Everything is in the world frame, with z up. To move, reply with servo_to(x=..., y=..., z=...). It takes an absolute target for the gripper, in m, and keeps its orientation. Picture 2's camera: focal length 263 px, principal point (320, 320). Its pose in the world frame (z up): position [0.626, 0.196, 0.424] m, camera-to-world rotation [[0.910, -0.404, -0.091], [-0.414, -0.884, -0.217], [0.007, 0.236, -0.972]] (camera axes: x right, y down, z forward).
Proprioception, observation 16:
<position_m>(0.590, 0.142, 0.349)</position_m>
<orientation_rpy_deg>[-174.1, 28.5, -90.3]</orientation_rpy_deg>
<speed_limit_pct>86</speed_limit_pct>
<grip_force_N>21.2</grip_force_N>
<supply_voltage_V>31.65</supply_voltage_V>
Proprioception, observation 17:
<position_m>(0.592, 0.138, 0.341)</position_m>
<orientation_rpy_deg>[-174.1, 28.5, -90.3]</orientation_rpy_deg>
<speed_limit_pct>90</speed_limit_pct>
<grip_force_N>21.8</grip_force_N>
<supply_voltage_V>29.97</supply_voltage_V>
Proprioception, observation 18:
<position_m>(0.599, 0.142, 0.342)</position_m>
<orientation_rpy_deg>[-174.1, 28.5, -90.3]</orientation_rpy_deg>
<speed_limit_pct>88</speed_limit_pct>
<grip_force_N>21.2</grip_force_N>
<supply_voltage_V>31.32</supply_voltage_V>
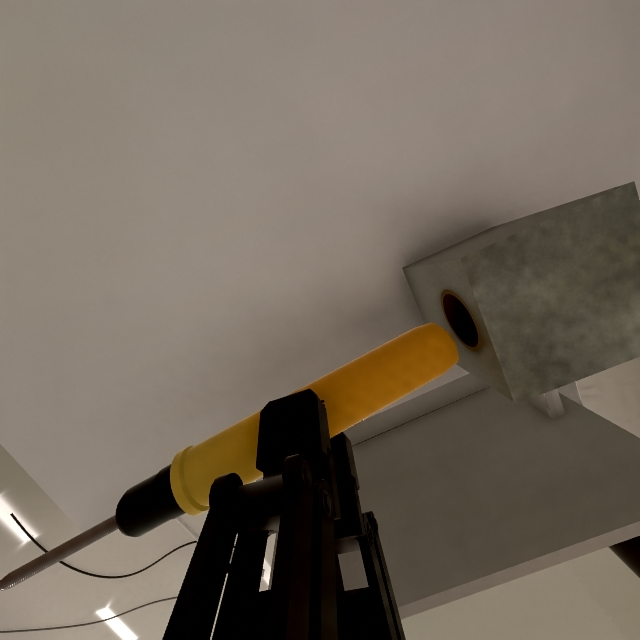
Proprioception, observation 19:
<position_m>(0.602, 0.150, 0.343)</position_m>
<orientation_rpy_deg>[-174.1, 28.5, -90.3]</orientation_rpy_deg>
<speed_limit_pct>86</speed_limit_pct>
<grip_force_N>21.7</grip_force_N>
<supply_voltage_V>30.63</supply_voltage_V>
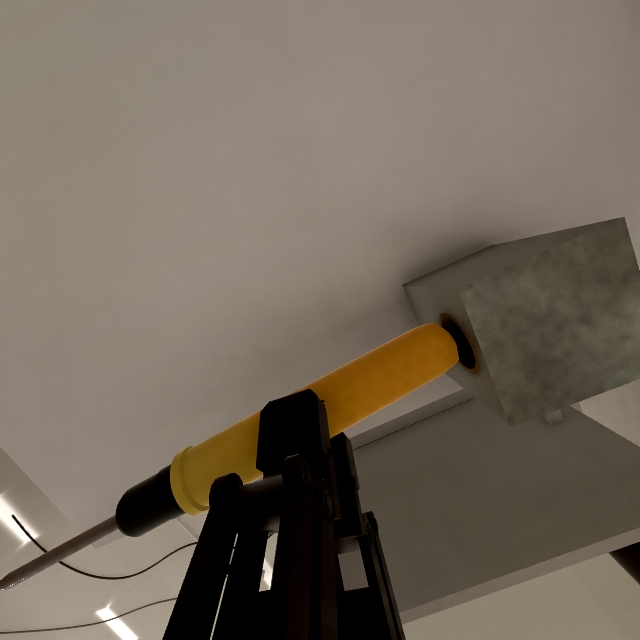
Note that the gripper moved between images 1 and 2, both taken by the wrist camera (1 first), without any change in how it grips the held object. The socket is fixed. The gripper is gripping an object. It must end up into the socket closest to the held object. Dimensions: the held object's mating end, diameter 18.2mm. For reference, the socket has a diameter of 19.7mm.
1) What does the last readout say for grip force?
21.7 N
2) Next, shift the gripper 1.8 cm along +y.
servo_to(x=0.602, y=0.168, z=0.343)
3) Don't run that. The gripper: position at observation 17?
(0.592, 0.138, 0.341)
